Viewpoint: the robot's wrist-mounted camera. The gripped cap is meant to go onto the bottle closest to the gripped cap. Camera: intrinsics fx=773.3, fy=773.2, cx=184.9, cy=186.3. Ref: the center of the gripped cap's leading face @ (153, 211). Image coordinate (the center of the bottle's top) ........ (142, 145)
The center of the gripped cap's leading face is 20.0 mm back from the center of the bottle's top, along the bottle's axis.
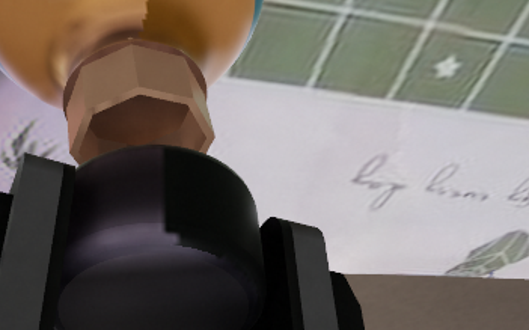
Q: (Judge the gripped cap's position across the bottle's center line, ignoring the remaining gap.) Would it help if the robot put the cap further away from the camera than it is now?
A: Yes
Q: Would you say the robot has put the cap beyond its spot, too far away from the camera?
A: No
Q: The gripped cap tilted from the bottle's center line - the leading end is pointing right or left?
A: right
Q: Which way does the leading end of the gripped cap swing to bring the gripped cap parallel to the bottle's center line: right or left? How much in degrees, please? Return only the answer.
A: left, 6°
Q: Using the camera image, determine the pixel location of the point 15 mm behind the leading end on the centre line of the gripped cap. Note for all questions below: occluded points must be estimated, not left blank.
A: (154, 295)
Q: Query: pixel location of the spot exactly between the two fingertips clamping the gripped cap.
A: (153, 264)
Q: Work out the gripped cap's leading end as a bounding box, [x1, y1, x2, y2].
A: [51, 137, 253, 273]
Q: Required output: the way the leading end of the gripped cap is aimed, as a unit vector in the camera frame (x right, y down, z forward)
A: [-0.03, -0.72, 0.69]
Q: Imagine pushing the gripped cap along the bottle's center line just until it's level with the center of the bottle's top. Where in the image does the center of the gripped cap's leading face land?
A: (139, 122)
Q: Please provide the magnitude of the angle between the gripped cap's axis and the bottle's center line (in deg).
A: 6°
